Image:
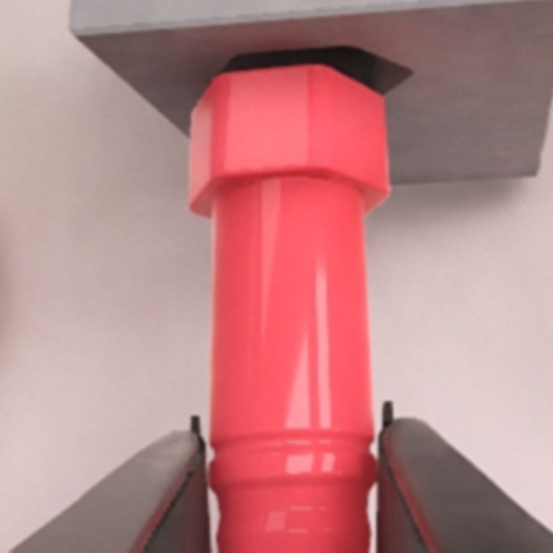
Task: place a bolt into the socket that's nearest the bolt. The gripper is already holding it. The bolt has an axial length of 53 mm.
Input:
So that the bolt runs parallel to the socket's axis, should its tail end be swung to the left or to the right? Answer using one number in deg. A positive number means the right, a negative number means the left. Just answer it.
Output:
0
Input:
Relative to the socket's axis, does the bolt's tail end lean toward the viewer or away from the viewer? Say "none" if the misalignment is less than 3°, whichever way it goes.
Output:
toward
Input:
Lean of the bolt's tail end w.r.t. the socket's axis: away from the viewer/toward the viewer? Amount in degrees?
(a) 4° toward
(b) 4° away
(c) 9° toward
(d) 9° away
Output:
c
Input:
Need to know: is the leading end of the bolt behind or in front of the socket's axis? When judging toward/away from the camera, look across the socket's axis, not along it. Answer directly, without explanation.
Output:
in front
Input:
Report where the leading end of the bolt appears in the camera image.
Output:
(286, 105)
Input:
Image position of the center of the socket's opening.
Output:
(309, 79)
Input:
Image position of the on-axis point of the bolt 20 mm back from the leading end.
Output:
(289, 292)
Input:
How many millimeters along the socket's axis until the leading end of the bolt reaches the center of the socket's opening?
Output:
3 mm
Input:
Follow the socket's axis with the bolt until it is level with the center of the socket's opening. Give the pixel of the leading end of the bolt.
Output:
(286, 75)
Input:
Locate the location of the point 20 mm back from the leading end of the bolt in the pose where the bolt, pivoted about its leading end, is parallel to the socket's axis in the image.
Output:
(289, 297)
